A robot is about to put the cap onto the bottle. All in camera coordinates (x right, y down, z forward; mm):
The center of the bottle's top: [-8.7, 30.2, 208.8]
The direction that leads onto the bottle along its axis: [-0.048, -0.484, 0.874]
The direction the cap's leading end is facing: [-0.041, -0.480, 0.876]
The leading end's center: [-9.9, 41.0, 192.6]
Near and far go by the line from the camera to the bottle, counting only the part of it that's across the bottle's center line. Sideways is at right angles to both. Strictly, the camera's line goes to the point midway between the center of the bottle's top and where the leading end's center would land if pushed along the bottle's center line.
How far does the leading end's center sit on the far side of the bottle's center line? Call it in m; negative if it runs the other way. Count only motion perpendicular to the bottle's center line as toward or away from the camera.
0.002
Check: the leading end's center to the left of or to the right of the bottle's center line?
Left
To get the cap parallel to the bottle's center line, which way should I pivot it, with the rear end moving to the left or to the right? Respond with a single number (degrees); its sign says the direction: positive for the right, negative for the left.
0.4
